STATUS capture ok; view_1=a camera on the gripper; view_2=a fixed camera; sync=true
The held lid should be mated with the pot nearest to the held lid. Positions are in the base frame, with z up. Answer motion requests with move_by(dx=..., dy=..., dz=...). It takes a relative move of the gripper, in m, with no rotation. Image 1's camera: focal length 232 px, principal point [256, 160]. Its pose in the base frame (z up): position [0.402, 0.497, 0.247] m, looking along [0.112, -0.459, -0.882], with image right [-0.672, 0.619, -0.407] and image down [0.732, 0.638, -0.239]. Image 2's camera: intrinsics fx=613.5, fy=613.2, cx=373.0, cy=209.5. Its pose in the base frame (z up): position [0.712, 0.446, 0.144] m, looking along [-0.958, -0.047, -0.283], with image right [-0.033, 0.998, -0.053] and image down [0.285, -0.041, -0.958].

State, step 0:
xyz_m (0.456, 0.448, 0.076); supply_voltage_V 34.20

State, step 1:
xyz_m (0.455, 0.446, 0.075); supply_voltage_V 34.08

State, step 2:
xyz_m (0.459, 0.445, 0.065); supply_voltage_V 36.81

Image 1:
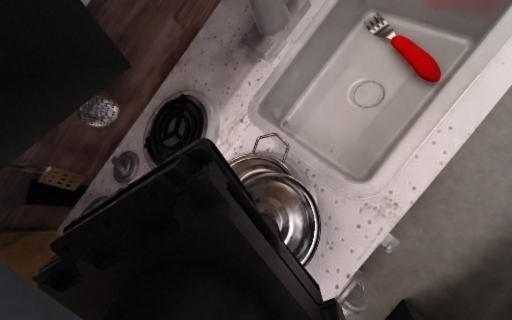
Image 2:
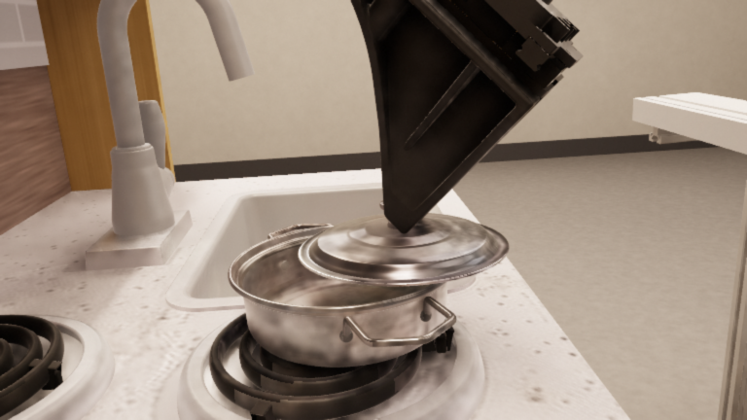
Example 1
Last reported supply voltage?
36.81 V
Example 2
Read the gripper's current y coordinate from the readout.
0.445
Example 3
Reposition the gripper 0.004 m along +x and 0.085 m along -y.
move_by(dx=0.004, dy=-0.085, dz=0.000)
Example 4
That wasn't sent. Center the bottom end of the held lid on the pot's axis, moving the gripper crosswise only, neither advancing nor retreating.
move_by(dx=0.003, dy=-0.026, dz=0.000)
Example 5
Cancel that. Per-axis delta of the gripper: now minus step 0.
(0.003, -0.003, -0.011)
